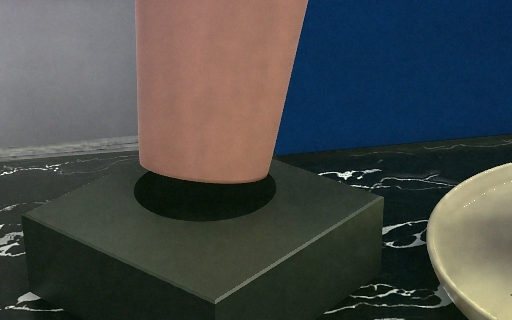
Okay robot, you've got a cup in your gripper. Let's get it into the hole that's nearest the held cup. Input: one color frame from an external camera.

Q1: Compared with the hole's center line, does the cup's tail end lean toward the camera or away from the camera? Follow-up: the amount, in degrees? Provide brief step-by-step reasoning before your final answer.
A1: If it were straight, the cup would be seen about 64° from end-on
It's seen about 77° from end-on
Its tail end leans 77 - 64 = 13° away from the camera, so its leading end points toward the camera
Final answer: away, 13 degrees
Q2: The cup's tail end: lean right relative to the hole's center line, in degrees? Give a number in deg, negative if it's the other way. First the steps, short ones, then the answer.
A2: Leading end at (203,168)
50 mm back along its center line: (214,63)
If it were straight, that would be at (200,68)
The difference has a component of 14.6 px right
At about 2.2 px/mm, that's 14.6 / 2.2 = 6.6 mm
Its tail end leans asin(6.6 / 50) = 8° that way, so its leading end points left
Final answer: 8
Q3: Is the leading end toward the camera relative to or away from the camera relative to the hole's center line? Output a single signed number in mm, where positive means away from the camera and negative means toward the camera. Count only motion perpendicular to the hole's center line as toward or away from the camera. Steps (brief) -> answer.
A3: Leading end at (203,168), hole at (205,187)
Gap along the axis ≈ 9.9 mm
Pushed straight in, it lands at (204,187)
Its miss has a component of 0.1 px toward the camera
Scale that way ≈ 0.95 px/mm
Offset = 0.1 / 0.95 = 0.1 mm
Final answer: -0.1
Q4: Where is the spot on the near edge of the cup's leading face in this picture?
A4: (206,184)
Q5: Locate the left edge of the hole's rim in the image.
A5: (133,189)
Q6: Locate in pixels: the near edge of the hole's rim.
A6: (206,221)
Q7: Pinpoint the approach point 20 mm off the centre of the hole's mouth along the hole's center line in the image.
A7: (204,149)
